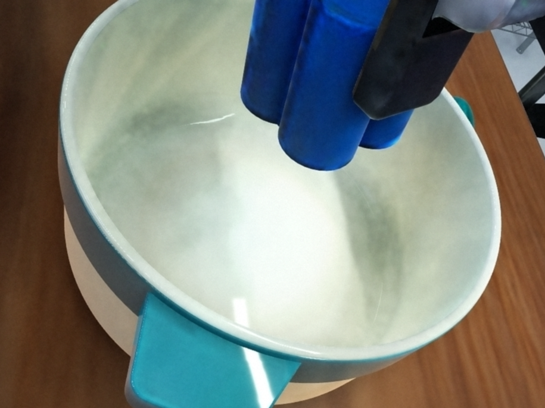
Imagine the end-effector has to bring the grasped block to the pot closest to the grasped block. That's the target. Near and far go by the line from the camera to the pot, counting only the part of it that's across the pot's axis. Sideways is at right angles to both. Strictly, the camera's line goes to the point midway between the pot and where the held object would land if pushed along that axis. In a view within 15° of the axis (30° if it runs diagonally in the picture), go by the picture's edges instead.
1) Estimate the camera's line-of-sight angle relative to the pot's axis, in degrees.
47

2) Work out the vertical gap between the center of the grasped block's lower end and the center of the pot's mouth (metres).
0.0059

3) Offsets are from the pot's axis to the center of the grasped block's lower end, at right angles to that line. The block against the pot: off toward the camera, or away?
away

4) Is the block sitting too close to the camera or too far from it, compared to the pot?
Too far

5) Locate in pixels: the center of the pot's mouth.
(309, 132)

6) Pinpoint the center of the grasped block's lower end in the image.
(321, 110)

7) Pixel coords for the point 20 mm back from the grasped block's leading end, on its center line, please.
(343, 47)

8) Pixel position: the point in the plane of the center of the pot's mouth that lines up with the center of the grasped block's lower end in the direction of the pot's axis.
(313, 125)

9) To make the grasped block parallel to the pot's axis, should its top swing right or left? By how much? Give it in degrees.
10° right

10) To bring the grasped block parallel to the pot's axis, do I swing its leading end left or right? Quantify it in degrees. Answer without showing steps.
10° left
